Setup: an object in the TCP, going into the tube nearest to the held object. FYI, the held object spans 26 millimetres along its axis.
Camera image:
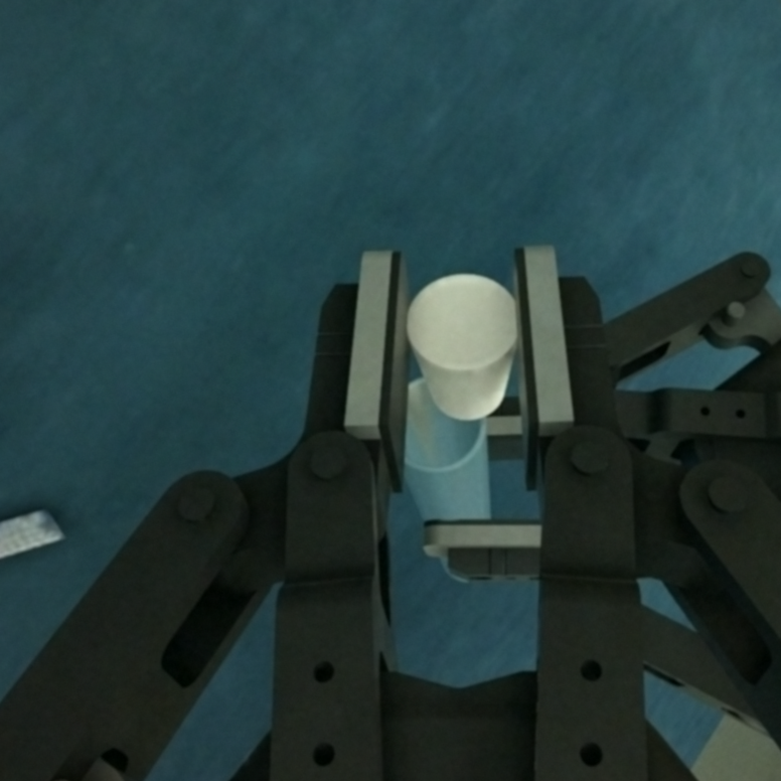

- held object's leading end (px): x=467, y=388
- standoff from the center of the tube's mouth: 0.52 cm

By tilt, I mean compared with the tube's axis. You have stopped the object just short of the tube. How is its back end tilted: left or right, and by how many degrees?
Right, 2°

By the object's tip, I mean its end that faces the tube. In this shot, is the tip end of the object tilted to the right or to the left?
It's tilted to the left.
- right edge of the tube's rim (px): x=479, y=414
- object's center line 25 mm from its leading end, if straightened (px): x=463, y=343
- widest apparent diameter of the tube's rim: 89 px
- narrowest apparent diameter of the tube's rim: 85 px
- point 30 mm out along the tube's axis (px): x=424, y=373
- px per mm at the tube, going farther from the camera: 4.6

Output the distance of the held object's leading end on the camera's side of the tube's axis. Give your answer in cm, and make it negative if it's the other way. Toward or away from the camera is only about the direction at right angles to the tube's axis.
-0.44

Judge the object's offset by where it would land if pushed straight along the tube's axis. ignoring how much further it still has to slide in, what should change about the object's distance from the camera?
make it closer

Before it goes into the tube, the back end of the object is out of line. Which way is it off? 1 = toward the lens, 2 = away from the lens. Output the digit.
2

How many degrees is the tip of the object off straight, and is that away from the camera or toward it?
9°, toward the camera

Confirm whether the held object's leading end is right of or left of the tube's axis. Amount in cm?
right, 0.77 cm

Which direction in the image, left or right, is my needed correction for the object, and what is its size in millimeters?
Left, 7.7 mm
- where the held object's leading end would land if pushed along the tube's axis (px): x=468, y=395
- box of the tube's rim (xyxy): [391, 379, 479, 465]
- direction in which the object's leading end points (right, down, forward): [0.06, 0.53, 0.84]
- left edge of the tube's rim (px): x=391, y=428
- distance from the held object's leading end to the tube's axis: 0.89 cm
